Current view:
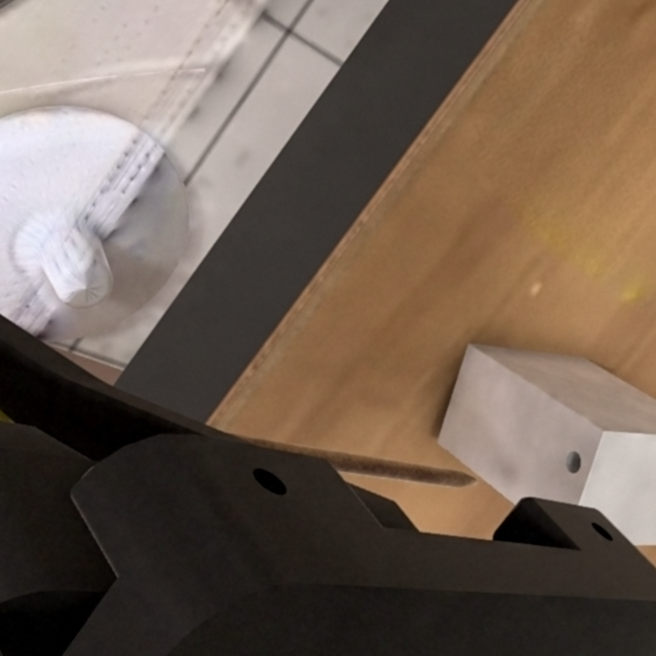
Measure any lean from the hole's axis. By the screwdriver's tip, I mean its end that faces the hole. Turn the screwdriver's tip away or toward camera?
toward

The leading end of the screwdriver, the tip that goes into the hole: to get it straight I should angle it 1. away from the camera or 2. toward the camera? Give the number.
2

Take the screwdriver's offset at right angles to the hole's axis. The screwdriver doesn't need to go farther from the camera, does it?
No, it doesn't.

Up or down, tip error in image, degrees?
Down 4°

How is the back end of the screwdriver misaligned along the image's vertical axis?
Tilted up

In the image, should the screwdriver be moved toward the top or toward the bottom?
Top
